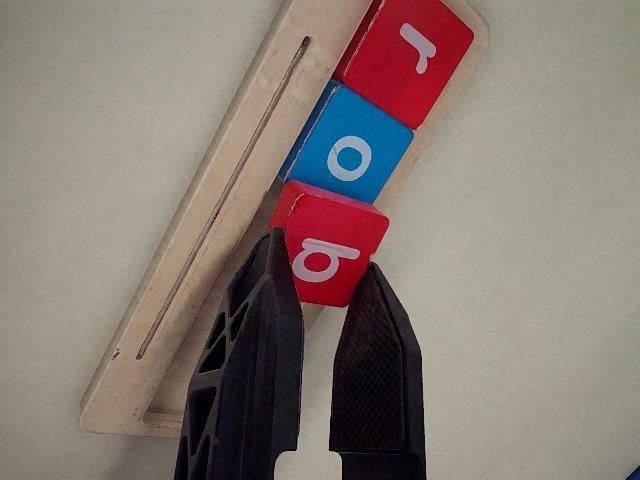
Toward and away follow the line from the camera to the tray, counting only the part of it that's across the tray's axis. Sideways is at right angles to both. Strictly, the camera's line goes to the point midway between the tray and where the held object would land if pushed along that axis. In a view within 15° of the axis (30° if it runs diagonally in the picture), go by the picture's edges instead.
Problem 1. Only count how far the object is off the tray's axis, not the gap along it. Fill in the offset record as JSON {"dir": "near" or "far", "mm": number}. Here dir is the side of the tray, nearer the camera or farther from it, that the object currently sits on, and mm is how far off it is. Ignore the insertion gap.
{"dir": "near", "mm": 24.0}
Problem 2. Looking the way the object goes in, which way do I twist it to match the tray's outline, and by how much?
Clockwise, 7°
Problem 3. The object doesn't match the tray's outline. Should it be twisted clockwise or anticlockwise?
clockwise
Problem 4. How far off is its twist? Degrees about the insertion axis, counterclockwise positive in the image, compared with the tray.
+7
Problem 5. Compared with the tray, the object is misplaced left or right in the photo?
Right
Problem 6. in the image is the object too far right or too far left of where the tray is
too far right
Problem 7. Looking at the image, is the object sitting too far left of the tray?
No
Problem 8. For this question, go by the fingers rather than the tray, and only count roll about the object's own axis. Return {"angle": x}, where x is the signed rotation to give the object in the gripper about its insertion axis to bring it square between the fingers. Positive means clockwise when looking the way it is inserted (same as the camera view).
{"angle": 7}
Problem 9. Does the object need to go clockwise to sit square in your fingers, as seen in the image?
Yes
